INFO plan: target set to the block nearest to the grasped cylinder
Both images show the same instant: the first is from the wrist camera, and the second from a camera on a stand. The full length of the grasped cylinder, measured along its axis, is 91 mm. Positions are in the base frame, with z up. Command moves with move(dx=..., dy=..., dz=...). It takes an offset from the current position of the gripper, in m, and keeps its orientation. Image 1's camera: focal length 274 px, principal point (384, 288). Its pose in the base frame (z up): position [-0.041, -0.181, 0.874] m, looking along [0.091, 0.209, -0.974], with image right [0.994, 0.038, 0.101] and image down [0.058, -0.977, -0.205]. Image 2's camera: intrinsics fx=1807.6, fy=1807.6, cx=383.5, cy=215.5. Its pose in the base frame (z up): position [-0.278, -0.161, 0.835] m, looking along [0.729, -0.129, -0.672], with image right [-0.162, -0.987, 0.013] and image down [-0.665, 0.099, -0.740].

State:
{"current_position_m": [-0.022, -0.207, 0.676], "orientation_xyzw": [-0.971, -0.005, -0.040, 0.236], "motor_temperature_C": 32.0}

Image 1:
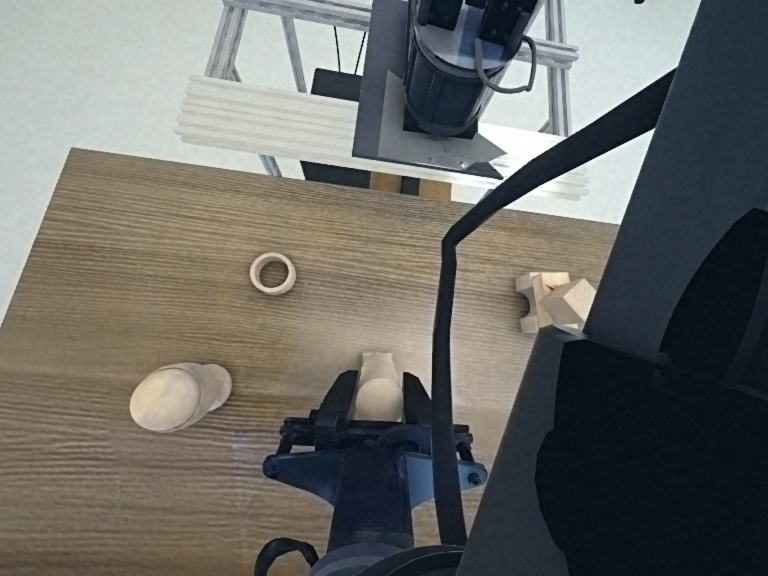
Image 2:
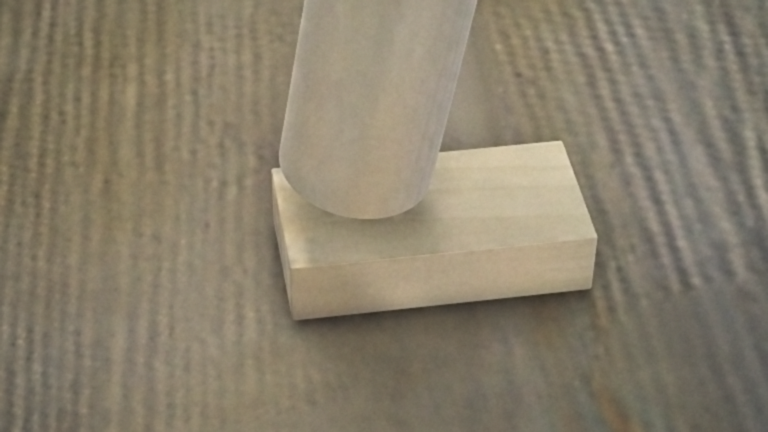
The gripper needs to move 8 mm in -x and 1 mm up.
move(dx=-0.008, dy=0.000, dz=0.001)
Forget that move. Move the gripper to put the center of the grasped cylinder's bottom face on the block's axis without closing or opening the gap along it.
move(dx=0.000, dy=-0.015, dz=0.000)
